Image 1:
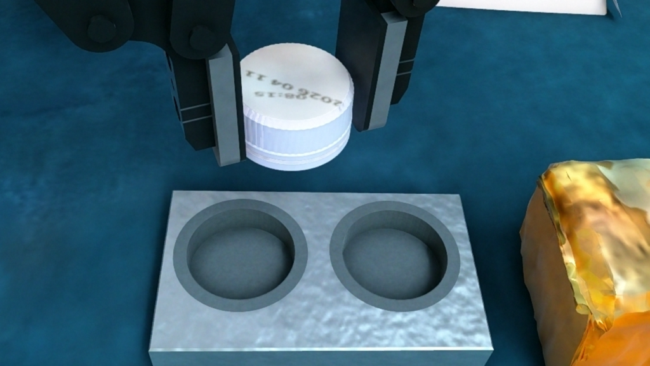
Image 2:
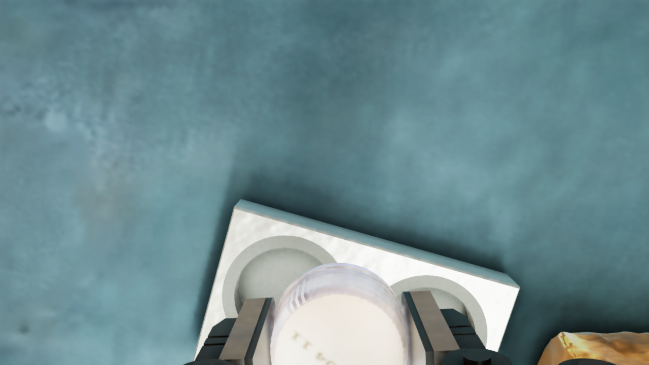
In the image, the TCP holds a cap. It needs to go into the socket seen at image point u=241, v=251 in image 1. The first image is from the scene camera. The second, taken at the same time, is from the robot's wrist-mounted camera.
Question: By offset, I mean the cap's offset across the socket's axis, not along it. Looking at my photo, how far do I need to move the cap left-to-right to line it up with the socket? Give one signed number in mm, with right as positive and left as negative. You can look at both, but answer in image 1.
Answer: -14.7 mm

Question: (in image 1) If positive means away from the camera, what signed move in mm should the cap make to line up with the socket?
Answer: -11.7 mm

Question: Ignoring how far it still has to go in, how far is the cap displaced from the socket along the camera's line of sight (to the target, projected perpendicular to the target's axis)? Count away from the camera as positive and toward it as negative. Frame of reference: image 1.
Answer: +11.7 mm

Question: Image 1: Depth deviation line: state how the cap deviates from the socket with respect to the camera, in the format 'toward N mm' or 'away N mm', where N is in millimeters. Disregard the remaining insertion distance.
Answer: away 11.7 mm
